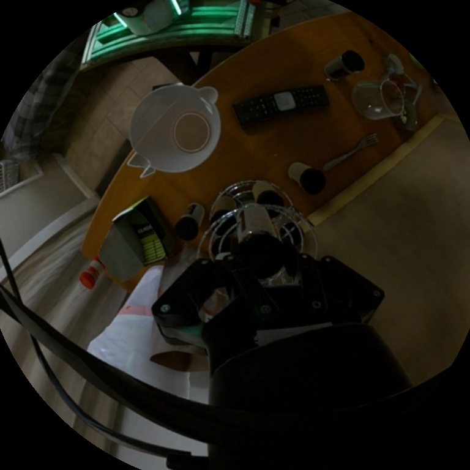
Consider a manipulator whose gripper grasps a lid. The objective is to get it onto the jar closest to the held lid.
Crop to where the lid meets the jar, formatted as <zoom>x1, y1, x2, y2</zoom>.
<zoom>200, 200, 300, 300</zoom>
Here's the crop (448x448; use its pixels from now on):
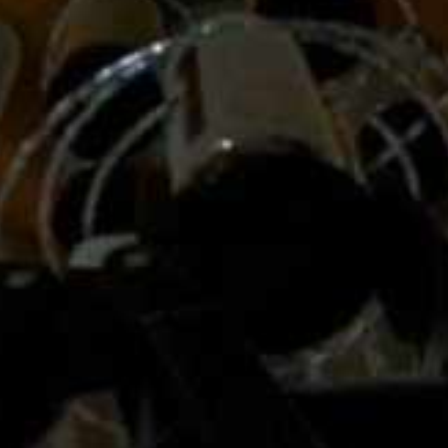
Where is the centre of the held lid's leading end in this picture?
(270, 237)
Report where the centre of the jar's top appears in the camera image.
(264, 215)
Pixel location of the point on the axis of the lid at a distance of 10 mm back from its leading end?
(276, 256)
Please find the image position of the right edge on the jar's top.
(355, 195)
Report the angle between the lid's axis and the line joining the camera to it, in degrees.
24°
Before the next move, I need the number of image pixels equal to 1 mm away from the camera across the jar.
3.6
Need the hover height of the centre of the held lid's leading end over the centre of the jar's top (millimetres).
7.9 mm
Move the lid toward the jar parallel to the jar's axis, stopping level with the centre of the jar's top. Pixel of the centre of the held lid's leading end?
(265, 216)
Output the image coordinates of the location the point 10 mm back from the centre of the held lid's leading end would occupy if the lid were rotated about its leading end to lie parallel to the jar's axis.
(275, 266)
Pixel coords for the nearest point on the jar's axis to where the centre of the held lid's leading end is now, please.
(268, 236)
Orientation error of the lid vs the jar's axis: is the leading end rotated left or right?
Left
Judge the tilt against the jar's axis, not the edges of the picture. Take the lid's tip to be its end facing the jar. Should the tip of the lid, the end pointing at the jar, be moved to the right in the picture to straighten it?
Yes
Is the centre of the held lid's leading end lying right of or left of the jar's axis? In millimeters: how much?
Right, 0.3 mm
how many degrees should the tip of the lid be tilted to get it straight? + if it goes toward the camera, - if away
+14°
